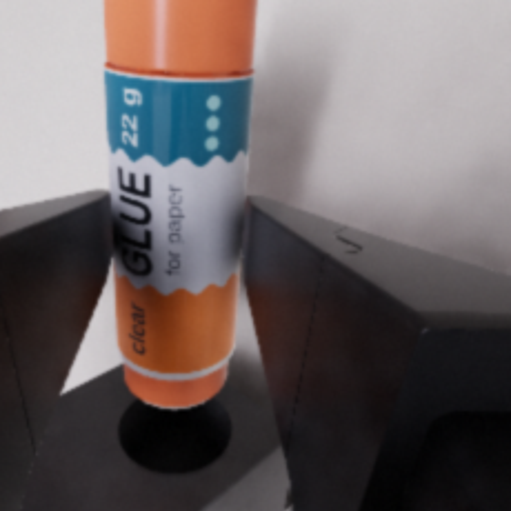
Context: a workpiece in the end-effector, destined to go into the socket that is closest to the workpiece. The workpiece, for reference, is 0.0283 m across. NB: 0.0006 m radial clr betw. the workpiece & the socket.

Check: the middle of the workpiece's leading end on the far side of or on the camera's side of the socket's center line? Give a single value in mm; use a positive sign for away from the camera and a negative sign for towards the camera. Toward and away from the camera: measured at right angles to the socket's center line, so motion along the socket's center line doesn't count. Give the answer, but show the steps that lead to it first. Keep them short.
Leading end at [176, 377], socket at [175, 426]
Gap along the axis ≈ 14.4 mm
Pushed straight in, it lands at [175, 420]
Its miss has a component of 5.7 px away from the camera
Scale that way ≈ 2.87 px/mm
Offset = 5.7 / 2.87 = 2.0 mm
=> 2.0
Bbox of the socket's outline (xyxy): [118, 387, 231, 473]
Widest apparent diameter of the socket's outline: 114 px
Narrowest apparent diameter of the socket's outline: 86 px
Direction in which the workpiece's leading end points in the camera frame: [-0.05, 0.90, 0.43]
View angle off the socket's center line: 45°
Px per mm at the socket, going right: 3.8
